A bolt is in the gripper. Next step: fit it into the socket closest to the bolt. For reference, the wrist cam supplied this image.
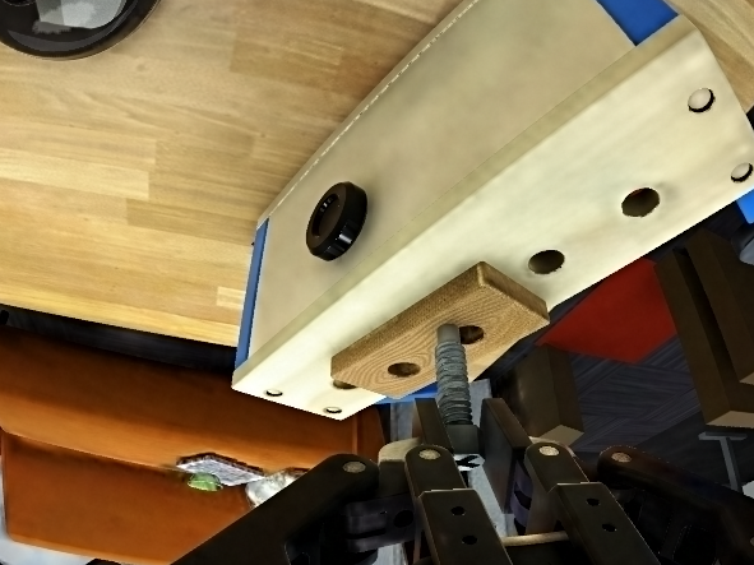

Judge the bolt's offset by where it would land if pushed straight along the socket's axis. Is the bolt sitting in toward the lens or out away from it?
in
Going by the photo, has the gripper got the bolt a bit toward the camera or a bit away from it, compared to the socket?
A bit toward the camera, 6.8 mm.
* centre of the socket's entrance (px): [467, 335]
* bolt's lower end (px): [447, 329]
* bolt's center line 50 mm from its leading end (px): [459, 456]
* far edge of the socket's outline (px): [467, 343]
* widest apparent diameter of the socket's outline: 34 px
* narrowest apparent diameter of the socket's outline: 17 px
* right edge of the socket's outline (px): [484, 333]
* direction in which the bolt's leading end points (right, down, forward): [-0.02, -0.81, 0.58]
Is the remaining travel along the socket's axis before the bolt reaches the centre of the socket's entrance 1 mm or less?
yes
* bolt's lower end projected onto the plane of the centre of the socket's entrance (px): [447, 328]
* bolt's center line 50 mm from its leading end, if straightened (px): [459, 458]
